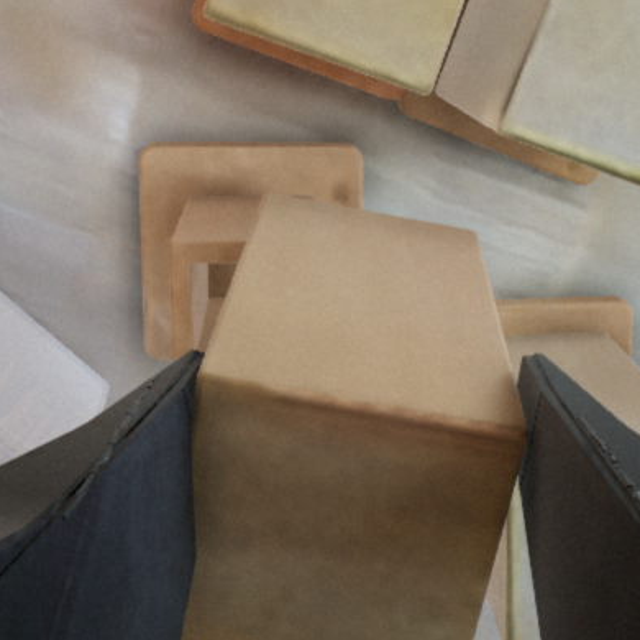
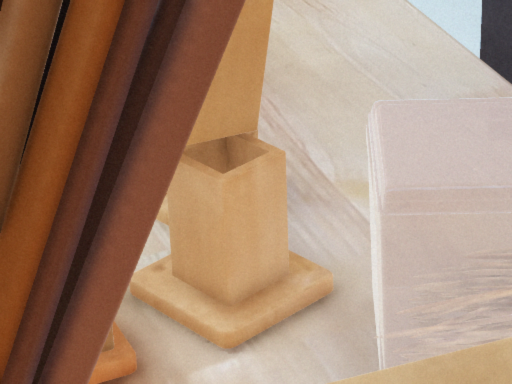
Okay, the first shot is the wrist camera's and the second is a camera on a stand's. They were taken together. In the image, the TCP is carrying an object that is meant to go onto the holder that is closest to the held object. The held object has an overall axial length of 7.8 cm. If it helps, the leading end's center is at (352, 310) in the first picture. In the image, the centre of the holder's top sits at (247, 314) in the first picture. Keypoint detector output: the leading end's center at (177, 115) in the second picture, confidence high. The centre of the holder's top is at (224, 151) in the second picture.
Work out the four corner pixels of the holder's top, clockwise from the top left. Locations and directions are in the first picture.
(167, 241), (324, 240), (324, 384), (171, 386)
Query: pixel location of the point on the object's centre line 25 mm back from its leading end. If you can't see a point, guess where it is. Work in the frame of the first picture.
(349, 365)
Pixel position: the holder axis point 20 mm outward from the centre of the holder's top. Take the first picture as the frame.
(244, 345)
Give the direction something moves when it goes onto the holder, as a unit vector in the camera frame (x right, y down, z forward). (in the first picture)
[-0.08, -0.24, 0.97]
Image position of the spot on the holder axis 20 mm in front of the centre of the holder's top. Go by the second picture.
(222, 101)
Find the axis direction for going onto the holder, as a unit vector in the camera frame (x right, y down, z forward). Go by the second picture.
[0.03, 0.87, 0.50]
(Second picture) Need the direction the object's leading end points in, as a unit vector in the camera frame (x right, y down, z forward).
[-0.11, 0.87, 0.49]
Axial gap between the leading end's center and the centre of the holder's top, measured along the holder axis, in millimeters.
8 mm
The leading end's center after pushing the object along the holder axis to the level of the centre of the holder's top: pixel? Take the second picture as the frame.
(178, 135)
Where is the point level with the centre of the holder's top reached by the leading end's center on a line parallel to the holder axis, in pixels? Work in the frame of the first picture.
(349, 299)
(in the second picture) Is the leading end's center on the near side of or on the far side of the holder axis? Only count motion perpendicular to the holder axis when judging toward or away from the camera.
far side
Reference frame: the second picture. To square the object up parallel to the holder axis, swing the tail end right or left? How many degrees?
left, 8 deg
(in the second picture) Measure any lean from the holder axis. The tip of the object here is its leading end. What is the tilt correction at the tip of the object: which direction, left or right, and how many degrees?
Right, 8°
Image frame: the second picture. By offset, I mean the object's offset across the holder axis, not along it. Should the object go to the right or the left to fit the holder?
It should go to the right.
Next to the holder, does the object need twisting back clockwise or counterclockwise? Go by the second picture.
counterclockwise
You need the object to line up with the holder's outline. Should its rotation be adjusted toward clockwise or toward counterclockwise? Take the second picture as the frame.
It should be adjusted toward counterclockwise.
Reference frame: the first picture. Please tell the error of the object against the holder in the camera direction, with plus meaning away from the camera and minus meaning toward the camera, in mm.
-1 mm
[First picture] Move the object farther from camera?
Yes
